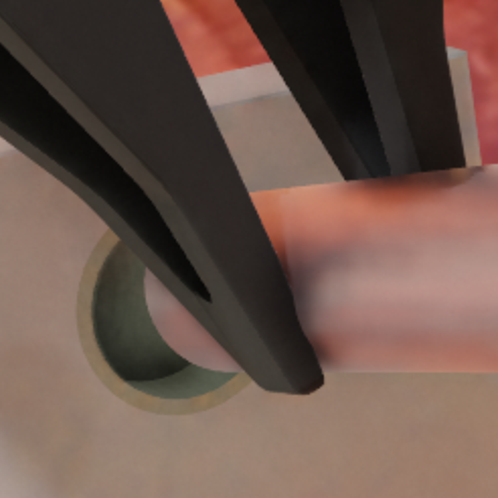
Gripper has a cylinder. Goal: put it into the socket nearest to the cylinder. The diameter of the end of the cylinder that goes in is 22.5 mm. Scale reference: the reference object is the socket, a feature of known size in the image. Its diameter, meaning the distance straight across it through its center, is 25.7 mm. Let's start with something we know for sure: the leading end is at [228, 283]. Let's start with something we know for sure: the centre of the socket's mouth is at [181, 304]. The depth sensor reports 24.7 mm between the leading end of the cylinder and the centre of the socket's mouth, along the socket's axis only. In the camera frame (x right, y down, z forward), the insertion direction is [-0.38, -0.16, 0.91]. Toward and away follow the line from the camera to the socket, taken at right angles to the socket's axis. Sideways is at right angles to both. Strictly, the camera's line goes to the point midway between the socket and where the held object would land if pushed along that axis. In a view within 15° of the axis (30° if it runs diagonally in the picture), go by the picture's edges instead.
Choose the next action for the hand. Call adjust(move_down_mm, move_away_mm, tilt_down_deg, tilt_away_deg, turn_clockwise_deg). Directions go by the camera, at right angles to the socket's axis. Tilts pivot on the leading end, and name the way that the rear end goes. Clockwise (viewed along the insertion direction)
adjust(4.9, 5.9, 8, 7, 0)
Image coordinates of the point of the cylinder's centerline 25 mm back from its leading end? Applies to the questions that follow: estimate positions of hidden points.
[292, 280]
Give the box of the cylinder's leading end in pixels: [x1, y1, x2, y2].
[144, 195, 311, 371]
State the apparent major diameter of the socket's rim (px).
193
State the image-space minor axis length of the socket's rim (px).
175
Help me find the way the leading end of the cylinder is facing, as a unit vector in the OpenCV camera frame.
[-0.31, 0.02, 0.95]
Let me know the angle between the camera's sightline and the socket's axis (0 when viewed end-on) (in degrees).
24
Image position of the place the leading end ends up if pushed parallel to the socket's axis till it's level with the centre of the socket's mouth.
[158, 254]
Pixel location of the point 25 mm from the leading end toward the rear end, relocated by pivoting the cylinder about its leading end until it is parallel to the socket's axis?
[305, 315]
